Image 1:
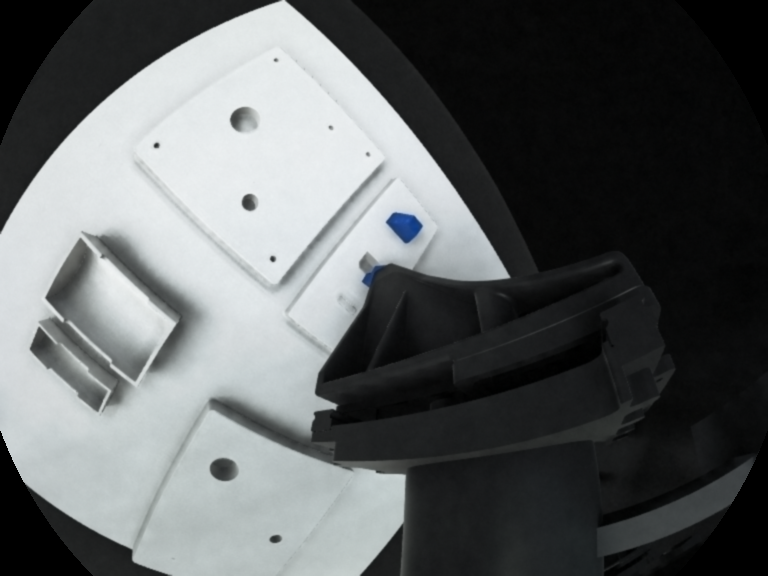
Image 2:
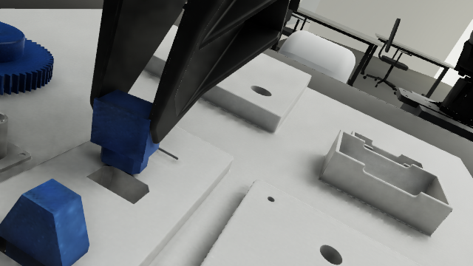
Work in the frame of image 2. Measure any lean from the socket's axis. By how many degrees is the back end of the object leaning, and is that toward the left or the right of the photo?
4°, toward the left.

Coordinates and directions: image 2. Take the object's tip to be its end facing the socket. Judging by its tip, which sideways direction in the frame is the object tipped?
Right

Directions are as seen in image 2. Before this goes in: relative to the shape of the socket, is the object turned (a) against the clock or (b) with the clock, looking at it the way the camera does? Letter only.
a

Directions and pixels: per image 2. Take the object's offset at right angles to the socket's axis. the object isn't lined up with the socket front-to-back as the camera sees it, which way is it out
back, away from the camera

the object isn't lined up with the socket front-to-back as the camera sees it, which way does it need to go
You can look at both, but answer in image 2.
forward, toward the camera
